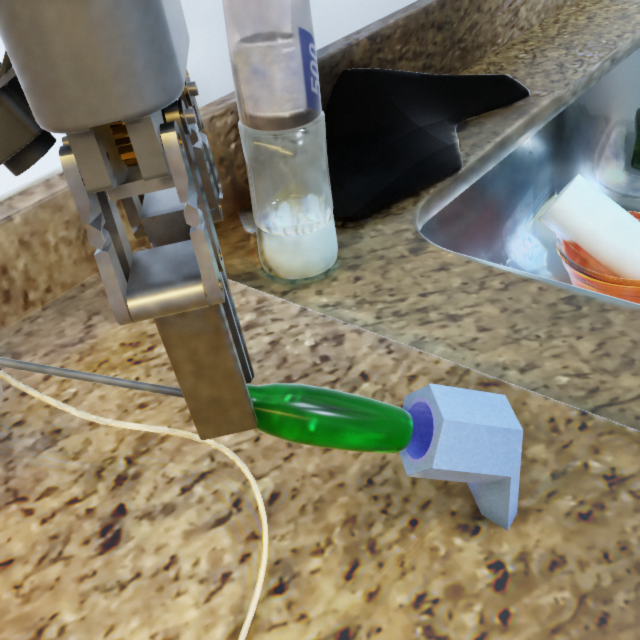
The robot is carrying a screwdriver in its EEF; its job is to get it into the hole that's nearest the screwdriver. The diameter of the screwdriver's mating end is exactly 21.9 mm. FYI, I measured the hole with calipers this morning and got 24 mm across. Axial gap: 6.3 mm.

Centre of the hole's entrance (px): (418, 430)
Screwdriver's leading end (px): (407, 432)
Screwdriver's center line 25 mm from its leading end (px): (351, 422)
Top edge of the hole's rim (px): (421, 401)
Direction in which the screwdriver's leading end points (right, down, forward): [0.93, 0.20, 0.30]
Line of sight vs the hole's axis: 60°
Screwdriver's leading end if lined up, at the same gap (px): (404, 428)
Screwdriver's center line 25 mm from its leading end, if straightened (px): (353, 425)
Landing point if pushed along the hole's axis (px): (421, 434)
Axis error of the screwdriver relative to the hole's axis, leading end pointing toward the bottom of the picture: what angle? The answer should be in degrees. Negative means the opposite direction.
3
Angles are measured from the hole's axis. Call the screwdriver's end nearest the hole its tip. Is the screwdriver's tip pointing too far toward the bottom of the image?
Yes
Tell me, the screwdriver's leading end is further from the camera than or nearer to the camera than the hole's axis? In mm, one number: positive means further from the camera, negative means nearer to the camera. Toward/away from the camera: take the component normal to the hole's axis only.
-3.0
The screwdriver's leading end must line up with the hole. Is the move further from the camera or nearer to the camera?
Further
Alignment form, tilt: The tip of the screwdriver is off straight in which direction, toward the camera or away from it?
The tip is off straight by 5° toward the camera.
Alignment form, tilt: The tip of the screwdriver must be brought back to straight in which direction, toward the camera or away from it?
The tip must be brought back 5° away from the camera.
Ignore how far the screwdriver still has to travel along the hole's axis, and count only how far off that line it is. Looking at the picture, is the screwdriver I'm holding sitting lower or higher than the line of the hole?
lower
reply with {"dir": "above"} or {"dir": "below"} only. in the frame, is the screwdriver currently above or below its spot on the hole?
{"dir": "below"}
